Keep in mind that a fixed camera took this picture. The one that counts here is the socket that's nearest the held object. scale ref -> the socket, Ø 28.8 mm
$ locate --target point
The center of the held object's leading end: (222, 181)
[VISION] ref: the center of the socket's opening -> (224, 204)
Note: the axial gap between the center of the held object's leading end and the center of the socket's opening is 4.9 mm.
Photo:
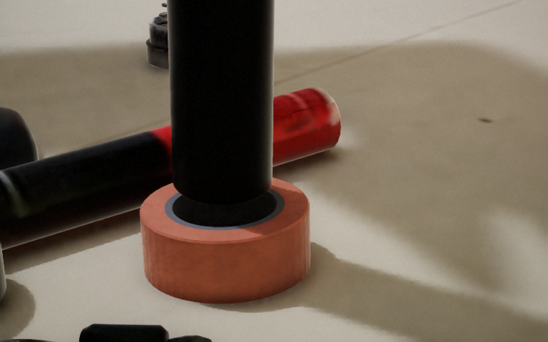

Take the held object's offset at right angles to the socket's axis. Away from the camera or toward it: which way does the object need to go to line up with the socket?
toward
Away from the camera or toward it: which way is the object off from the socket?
away
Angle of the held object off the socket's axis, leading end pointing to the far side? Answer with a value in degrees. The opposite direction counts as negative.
6
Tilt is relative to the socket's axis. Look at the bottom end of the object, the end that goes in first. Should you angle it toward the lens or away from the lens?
toward
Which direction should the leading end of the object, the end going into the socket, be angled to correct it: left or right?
right
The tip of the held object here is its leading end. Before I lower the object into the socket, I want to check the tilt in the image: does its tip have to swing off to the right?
Yes
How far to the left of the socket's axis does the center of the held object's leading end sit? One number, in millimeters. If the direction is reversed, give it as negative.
0
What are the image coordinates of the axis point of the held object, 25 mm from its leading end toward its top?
(221, 99)
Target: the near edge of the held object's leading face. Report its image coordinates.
(223, 206)
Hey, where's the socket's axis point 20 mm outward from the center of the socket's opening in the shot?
(221, 136)
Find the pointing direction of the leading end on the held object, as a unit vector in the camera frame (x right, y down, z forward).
[-0.01, 0.88, 0.48]
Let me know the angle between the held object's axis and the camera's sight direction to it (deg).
61
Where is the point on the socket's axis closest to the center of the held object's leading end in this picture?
(223, 188)
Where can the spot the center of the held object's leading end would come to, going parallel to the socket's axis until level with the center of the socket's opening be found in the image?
(223, 197)
